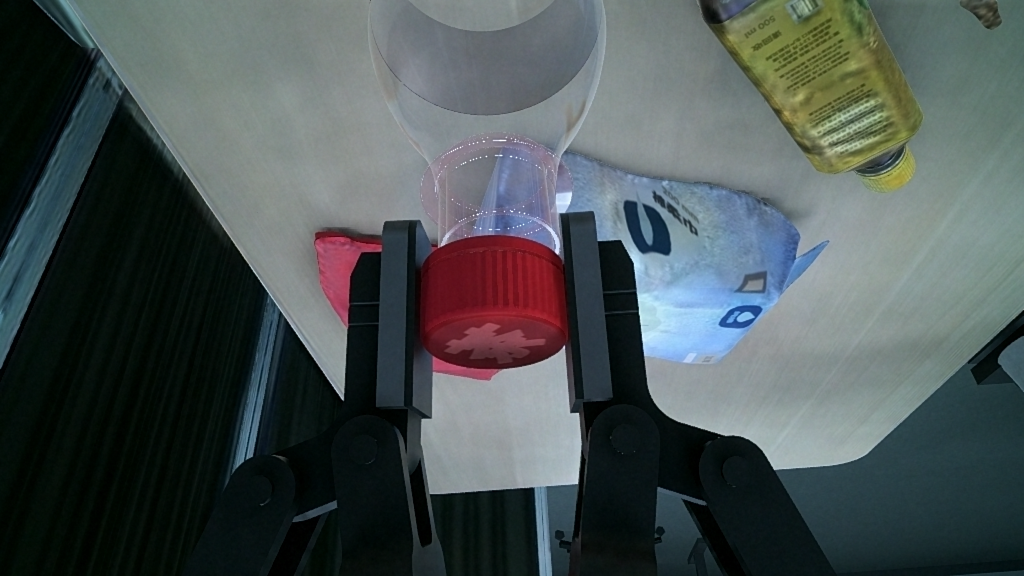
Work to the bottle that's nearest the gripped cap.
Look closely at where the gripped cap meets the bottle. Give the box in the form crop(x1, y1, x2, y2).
crop(400, 180, 640, 420)
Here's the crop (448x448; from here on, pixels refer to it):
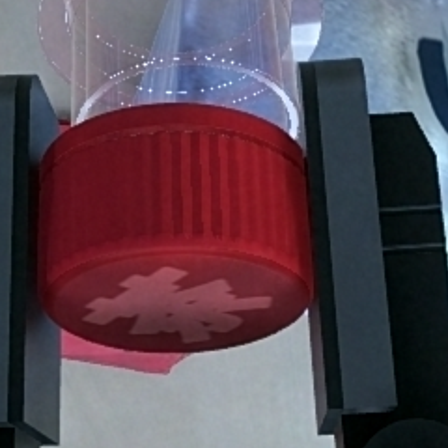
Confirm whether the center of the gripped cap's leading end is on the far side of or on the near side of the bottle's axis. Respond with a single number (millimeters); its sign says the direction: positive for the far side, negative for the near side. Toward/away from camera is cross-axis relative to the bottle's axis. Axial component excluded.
4.3
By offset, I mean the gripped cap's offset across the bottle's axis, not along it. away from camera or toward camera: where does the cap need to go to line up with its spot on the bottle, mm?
toward camera, 4.3 mm
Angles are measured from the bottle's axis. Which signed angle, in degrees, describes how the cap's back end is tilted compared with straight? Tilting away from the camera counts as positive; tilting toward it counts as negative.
+6°
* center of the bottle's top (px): [187, 132]
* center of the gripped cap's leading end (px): [173, 173]
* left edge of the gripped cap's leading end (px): [40, 176]
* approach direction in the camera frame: [-0.05, -0.83, 0.56]
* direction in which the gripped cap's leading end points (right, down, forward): [-0.03, -0.88, 0.47]
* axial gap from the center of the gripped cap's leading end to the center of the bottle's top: 2.3 mm
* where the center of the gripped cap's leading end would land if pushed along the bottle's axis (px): [173, 156]
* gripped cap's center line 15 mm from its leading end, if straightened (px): [178, 291]
